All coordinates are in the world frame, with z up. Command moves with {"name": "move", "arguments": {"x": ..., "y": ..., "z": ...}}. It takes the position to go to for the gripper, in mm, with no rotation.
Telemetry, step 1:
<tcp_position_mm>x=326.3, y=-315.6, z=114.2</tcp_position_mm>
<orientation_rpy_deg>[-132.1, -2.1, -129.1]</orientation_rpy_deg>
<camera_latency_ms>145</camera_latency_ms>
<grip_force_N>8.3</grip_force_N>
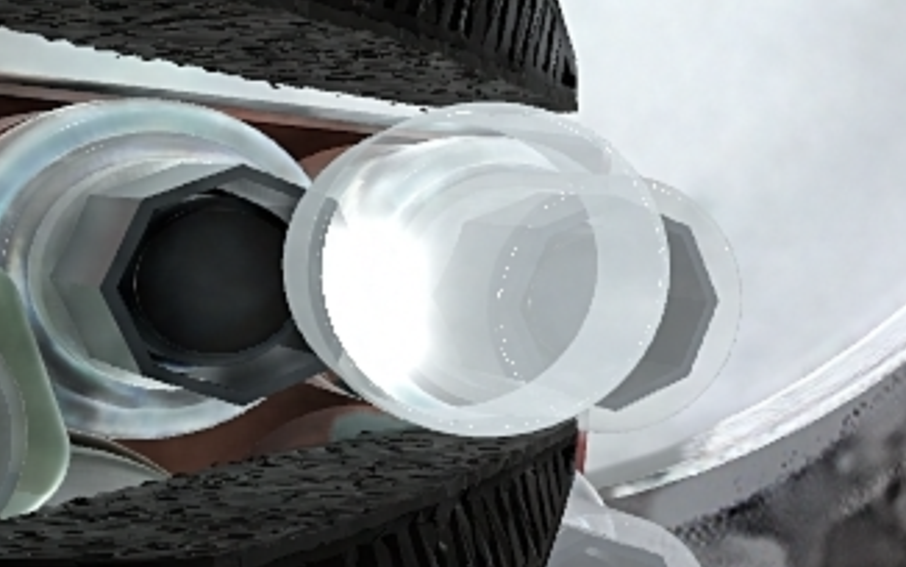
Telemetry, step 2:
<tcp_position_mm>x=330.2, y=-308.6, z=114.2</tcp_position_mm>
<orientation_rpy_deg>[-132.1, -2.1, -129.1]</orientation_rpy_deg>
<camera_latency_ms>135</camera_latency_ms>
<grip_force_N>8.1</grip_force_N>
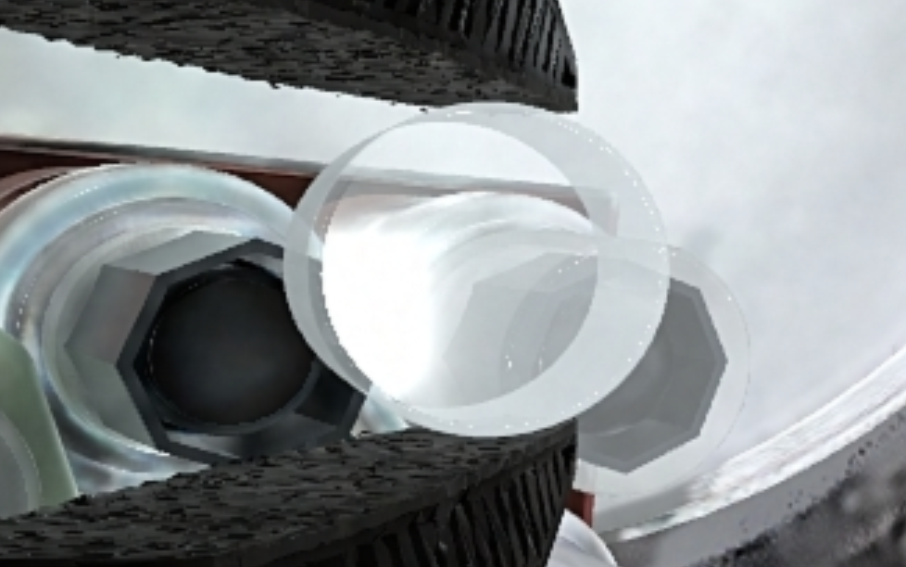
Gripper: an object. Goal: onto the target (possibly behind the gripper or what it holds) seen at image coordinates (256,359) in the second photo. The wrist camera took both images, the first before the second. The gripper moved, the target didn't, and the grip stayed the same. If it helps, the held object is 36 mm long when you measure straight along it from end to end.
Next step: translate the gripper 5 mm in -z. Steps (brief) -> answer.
Now at x=330.2, y=-308.6, z=114.2
Move by x=0.0, y=0.0, z=-5.0
x: 330.2 + 0.0 = 330.2
y: -308.6 + 0.0 = -308.6
z: 114.2 - 5.0 = 109.2
Answer: {"name": "move", "arguments": {"x": 330.2, "y": -308.6, "z": 109.2}}
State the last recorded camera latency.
135 ms
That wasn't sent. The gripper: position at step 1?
x=326.3, y=-315.6, z=114.2
